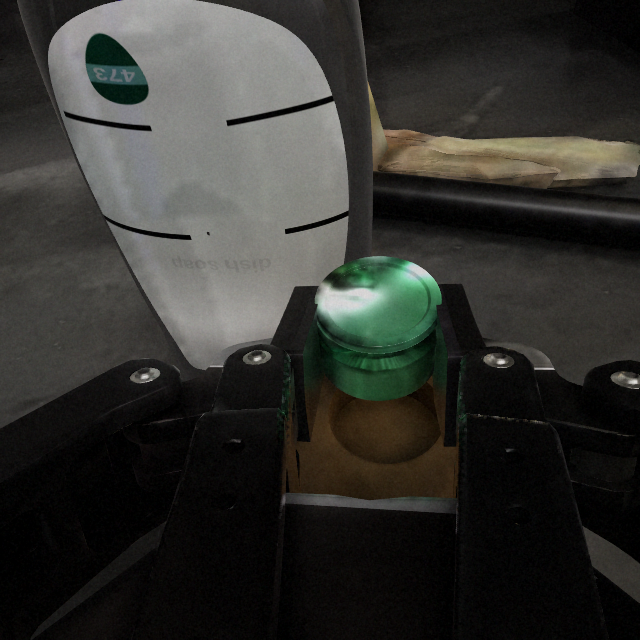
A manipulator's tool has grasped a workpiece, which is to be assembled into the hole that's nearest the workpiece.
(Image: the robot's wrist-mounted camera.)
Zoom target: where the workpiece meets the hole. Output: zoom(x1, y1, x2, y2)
zoom(230, 280, 470, 520)
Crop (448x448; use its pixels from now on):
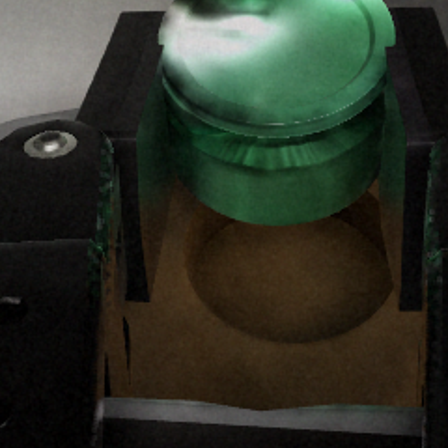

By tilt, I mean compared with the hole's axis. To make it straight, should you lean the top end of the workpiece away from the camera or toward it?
away

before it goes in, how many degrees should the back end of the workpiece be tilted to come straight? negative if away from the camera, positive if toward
-3°

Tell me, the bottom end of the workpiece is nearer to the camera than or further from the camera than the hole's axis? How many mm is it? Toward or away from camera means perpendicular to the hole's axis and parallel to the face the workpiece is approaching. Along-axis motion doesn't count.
further, 2 mm

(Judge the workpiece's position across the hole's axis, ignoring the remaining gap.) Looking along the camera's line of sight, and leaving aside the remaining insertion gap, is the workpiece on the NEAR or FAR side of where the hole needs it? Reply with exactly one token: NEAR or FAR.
FAR

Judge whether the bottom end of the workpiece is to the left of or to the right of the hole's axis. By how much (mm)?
left, 2 mm

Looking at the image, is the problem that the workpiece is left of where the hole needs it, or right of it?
It's left of it.
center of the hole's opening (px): (290, 246)
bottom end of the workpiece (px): (276, 134)
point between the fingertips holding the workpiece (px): (275, 76)
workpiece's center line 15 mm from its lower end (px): (273, 60)
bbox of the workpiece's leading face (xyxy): [167, 53, 388, 227]
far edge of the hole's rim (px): (288, 163)
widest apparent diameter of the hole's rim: 217 px
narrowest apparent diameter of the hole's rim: 178 px
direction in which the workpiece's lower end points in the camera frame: [0.10, 0.67, 0.74]
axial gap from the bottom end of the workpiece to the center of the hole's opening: 23 mm
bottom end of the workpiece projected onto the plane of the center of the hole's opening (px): (278, 234)
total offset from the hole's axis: 3 mm
